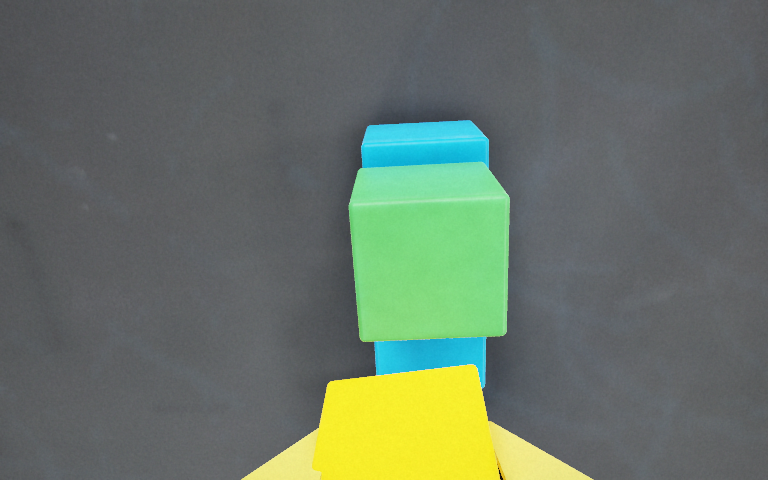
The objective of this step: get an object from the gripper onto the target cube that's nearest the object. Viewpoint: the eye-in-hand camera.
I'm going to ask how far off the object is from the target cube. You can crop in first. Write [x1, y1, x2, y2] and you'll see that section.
[230, 140, 570, 480]
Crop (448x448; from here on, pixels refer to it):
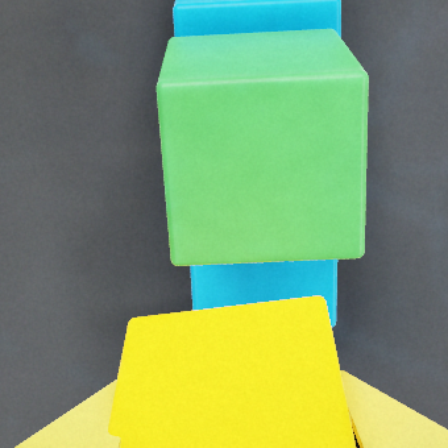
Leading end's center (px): (239, 380)
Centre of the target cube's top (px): (264, 269)
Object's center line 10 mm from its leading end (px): (240, 429)
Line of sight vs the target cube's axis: 32 degrees
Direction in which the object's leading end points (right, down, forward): [0.03, -0.40, 0.92]
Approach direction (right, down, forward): [0.01, -0.35, 0.94]
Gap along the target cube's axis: 33.6 mm
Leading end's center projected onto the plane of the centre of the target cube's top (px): (233, 268)
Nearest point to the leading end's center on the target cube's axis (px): (277, 381)
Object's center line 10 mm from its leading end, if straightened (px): (241, 426)
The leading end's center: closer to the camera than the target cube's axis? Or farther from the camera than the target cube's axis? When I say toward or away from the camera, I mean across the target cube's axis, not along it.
Closer
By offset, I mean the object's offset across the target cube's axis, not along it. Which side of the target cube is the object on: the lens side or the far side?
the lens side
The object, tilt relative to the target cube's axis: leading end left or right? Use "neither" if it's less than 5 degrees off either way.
neither
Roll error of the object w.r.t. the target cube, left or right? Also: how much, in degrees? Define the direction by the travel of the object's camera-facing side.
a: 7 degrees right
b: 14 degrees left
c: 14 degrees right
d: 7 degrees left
d
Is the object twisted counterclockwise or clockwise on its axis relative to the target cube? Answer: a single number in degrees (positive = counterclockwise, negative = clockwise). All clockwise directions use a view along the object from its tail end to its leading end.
+7
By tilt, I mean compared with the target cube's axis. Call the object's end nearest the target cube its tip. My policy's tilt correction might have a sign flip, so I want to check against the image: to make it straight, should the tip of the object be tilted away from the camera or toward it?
The tip should be tilted away from the camera.
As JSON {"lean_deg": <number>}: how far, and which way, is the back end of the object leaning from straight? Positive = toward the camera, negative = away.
{"lean_deg": -3}
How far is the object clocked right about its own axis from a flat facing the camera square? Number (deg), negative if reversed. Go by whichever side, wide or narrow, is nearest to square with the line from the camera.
-8
